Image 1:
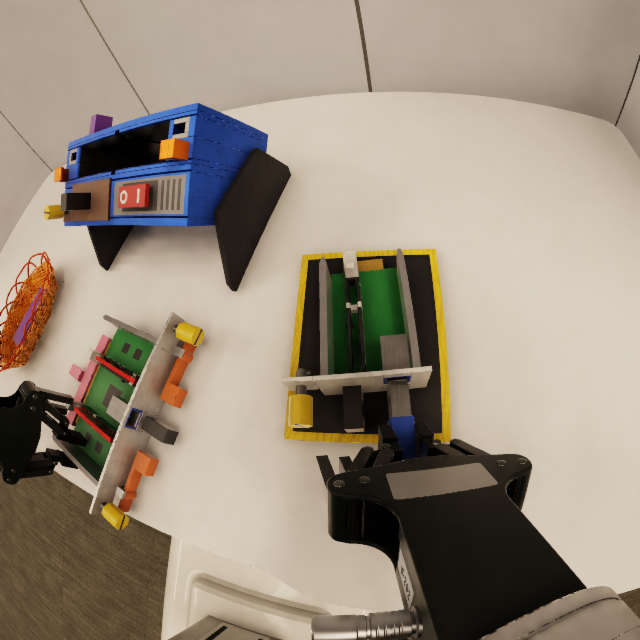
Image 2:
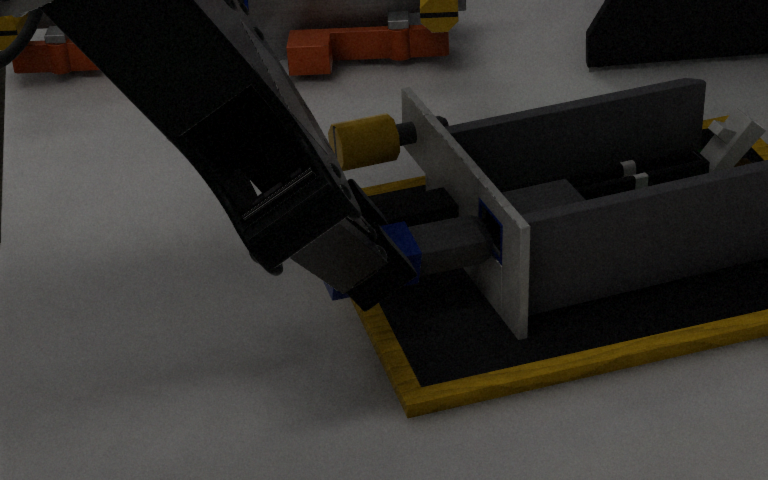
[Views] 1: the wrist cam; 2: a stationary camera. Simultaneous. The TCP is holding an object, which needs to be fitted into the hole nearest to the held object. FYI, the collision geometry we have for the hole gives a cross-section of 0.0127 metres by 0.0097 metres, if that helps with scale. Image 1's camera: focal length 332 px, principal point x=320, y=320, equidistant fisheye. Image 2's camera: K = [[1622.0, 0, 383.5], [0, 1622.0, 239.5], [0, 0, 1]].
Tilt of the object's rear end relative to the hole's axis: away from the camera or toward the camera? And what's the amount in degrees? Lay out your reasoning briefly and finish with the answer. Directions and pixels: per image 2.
If it were straight, the object would be seen about 70° from end-on
It's seen about 69° from end-on
Its rear end leans 70 - 69 = 1° toward the camera, so its leading end points away from the camera
So: toward, 1 deg
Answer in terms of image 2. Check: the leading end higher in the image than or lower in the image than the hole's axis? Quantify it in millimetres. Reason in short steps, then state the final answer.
Leading end at x=485, y=237, hole at x=489, y=231
Gap along the axis ≈ 1.2 mm
Pushed straight in, it lands at x=489, y=236
Its miss has a component of 4.9 px down in the image
Scale that way ≈ 3.47 px/mm
Offset = 4.9 / 3.47 = 1.4 mm
So: lower, 1.4 mm
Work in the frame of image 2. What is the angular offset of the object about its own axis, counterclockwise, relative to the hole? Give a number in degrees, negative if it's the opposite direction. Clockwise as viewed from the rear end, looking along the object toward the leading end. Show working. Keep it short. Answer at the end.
Across its leading end, its midline runs from x=478, y=224 to x=493, y=249
Matched to the hole, that would run from x=478, y=227 to x=493, y=246
So it's rolled about 12° clockwise
So: -12
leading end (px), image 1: x=397, y=382
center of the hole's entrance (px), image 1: x=397, y=380
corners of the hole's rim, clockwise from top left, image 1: x=386, y=378, x=408, y=376, x=407, y=381, x=386, y=383
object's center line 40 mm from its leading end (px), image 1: x=402, y=446
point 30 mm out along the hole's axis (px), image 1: x=400, y=427
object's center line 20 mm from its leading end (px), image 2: x=421, y=250
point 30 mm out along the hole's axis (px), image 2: x=392, y=253
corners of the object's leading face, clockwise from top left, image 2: x=480, y=214, x=495, y=239, x=491, y=259, x=476, y=234
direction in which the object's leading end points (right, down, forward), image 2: [0.93, -0.18, 0.31]
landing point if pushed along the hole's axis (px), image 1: x=396, y=380
